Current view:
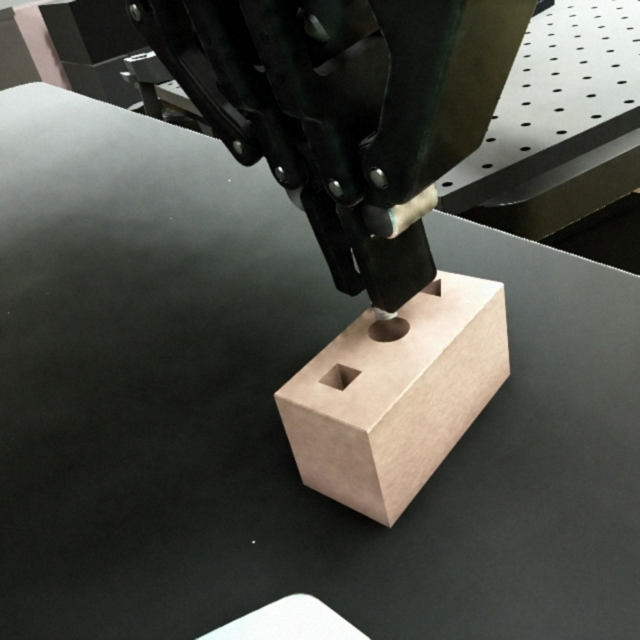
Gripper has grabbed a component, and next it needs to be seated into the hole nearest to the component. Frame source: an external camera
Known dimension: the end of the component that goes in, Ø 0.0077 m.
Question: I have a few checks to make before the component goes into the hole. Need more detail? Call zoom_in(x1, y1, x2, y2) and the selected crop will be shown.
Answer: zoom_in(340, 270, 440, 370)
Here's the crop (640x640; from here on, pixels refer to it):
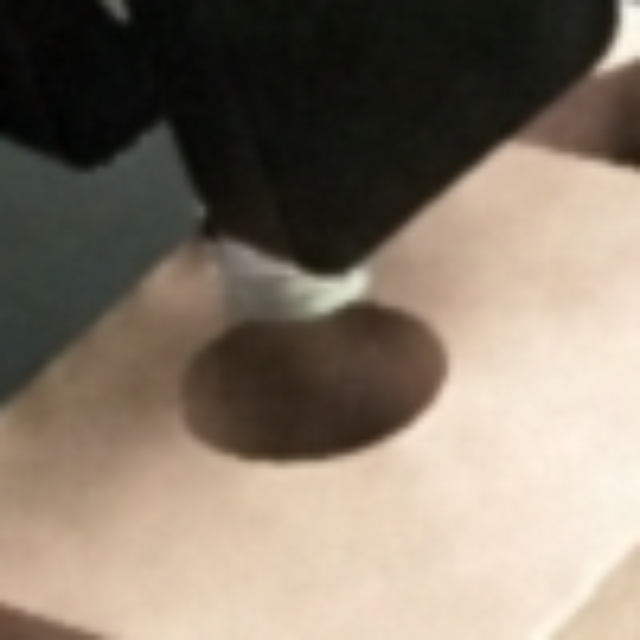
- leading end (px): (294, 278)
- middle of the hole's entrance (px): (311, 380)
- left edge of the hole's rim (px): (174, 406)
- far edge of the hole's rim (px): (296, 304)
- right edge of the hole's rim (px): (448, 354)
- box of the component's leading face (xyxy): [215, 237, 373, 322]
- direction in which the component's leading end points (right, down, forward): [0.22, 0.84, 0.49]
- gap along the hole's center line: 2 mm
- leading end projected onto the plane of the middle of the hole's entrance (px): (300, 306)
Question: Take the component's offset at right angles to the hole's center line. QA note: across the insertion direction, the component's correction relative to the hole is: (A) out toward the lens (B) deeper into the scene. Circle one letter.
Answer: A
